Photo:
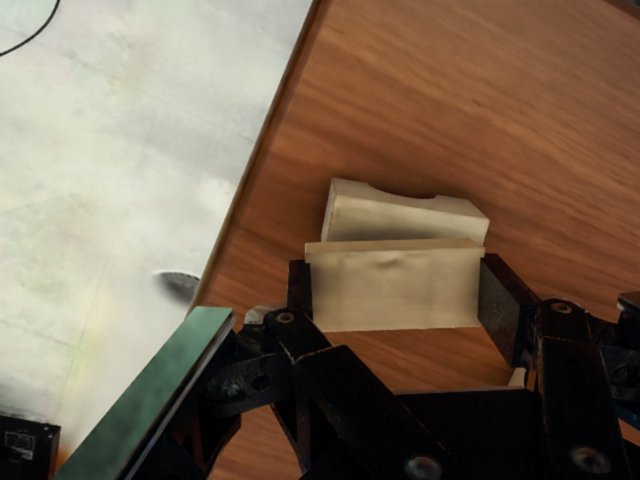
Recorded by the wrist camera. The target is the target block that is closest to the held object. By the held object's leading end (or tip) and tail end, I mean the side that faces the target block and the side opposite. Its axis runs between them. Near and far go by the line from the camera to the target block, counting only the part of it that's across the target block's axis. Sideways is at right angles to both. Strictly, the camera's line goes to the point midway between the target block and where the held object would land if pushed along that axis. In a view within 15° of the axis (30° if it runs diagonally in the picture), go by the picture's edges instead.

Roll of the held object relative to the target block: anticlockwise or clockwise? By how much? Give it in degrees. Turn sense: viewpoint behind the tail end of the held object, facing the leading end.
anticlockwise, 11.0°
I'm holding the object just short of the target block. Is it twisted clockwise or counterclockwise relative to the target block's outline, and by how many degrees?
Counterclockwise, 11.0 degrees.
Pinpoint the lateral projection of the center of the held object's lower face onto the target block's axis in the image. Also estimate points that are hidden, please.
[412, 255]
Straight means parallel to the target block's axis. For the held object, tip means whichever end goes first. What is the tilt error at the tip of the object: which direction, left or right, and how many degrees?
Left, 4.0°
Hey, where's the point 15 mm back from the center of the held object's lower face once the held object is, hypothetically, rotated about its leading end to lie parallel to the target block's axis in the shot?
[394, 296]
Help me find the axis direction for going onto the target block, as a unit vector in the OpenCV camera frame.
[-0.02, -0.36, 0.93]
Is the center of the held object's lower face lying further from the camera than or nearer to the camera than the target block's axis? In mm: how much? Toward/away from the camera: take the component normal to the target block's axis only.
further, 4.3 mm
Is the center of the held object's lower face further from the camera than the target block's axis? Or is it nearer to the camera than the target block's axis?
further
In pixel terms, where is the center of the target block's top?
[405, 241]
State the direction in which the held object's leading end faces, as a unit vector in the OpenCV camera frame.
[-0.03, -0.21, 0.98]
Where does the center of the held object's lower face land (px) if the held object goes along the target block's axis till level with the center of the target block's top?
[382, 261]
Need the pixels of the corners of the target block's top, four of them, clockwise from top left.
[334, 193], [492, 219], [471, 285], [321, 263]
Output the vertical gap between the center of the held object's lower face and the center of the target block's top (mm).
14.5 mm
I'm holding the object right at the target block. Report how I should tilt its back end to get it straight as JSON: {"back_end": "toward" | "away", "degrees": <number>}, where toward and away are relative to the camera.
{"back_end": "away", "degrees": 8.0}
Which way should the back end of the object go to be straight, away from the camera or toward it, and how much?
Away from the camera, 8.0 degrees.
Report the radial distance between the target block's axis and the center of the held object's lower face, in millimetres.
12.2 mm
